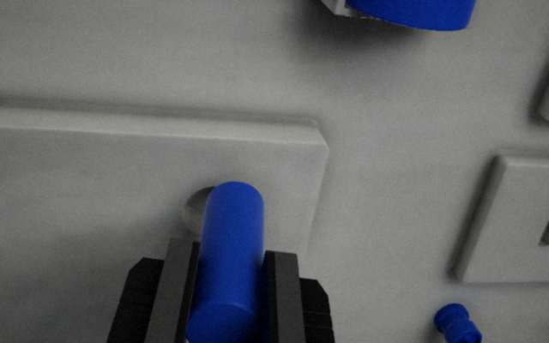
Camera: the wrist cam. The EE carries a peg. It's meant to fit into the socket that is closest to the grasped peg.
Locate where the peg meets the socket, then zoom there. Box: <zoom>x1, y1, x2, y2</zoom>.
<zoom>20, 23, 340, 343</zoom>
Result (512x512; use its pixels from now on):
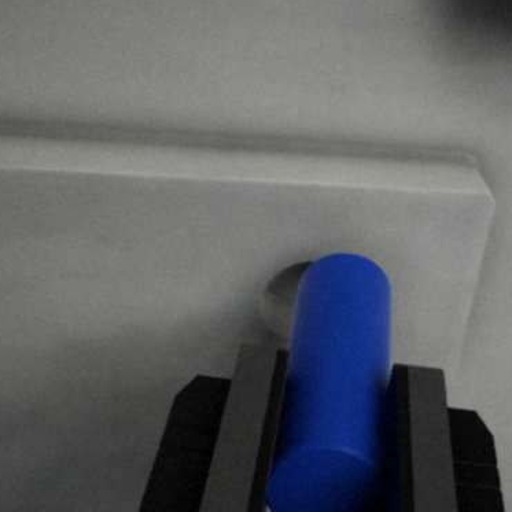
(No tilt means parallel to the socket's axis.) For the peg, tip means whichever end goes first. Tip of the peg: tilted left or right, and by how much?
Right by 12°
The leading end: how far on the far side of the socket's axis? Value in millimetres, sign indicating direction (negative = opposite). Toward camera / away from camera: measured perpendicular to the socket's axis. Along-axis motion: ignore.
-7.9
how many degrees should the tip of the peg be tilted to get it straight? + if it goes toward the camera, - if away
+5°
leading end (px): [344, 292]
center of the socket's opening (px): [308, 302]
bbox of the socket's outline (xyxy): [261, 263, 353, 340]
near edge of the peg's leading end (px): [335, 252]
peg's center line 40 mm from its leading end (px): [329, 447]
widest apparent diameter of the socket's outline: 94 px
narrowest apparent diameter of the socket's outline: 76 px
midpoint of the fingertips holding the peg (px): [330, 439]
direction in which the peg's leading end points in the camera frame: [0.00, -0.48, 0.88]
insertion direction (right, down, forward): [-0.22, -0.50, 0.84]
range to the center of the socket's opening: 19.1 cm
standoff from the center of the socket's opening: 11.5 mm
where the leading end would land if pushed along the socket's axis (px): [334, 257]
